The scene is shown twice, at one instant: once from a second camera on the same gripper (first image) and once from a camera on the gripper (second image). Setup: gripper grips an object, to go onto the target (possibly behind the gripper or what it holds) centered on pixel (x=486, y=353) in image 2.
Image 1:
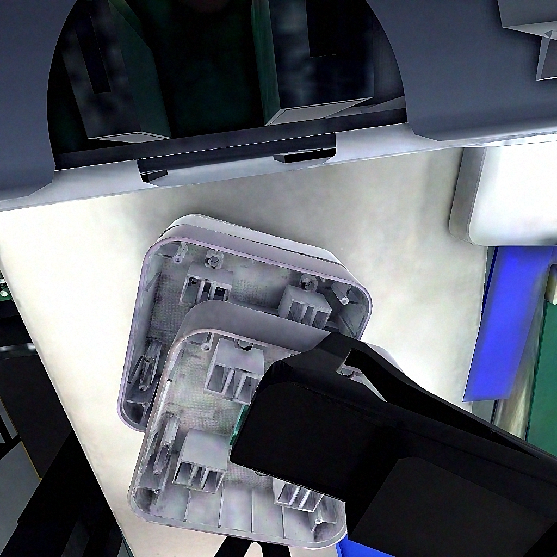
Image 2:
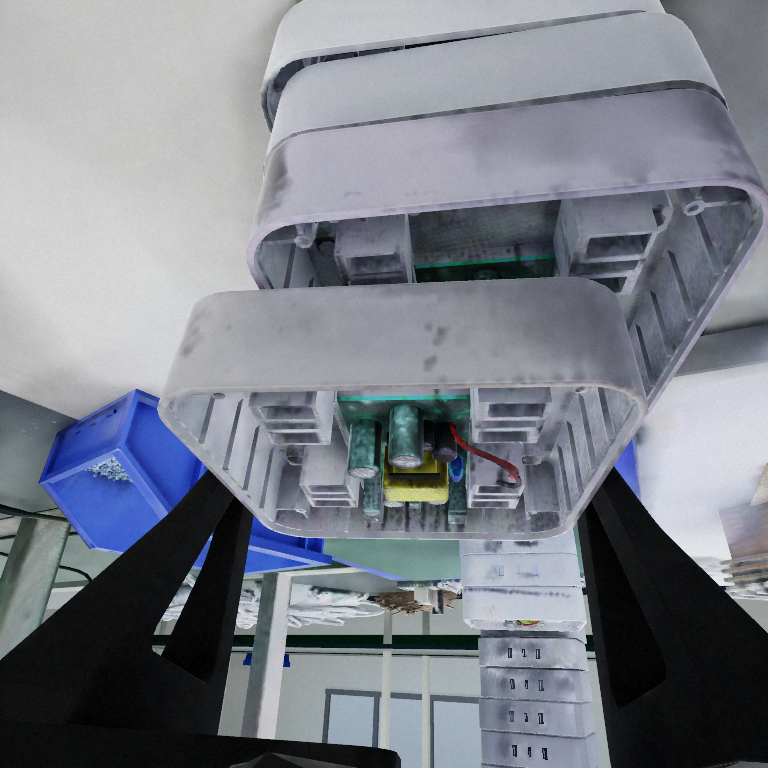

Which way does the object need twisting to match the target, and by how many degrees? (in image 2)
Counterclockwise, 3°
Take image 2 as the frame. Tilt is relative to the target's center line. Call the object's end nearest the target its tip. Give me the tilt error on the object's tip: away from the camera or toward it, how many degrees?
Away from the camera, 3°
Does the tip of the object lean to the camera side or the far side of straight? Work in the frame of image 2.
It leans to the far side, by 3°.
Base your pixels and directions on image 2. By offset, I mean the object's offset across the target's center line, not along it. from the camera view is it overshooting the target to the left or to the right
to the left
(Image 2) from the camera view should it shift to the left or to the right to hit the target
to the right
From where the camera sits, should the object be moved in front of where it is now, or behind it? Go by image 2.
in front
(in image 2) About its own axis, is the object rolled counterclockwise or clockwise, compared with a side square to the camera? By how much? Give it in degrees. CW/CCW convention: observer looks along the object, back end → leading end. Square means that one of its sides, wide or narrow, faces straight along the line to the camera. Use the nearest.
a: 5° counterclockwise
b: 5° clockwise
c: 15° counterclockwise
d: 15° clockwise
a
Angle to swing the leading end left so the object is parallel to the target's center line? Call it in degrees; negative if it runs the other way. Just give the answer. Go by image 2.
0
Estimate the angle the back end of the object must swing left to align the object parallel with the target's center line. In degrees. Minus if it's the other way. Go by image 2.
0
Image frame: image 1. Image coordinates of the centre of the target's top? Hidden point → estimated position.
(242, 361)
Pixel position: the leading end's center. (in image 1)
(267, 411)
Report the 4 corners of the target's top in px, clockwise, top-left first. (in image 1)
(147, 226), (383, 288), (310, 456), (111, 429)
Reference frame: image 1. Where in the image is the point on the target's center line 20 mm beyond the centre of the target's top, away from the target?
(243, 392)
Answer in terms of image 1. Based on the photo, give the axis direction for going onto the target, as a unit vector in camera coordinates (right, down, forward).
[-0.11, -0.35, 0.93]
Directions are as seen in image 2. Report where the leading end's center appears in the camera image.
(406, 401)
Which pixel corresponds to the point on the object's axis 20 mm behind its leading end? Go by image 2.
(405, 470)
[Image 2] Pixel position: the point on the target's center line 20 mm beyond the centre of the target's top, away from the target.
(492, 429)
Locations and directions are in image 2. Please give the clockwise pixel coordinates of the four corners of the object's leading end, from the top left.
(166, 291), (637, 271), (553, 469), (286, 469)
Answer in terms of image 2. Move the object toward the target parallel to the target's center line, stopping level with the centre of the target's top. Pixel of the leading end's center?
(406, 391)
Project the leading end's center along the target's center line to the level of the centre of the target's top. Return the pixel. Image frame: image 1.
(267, 406)
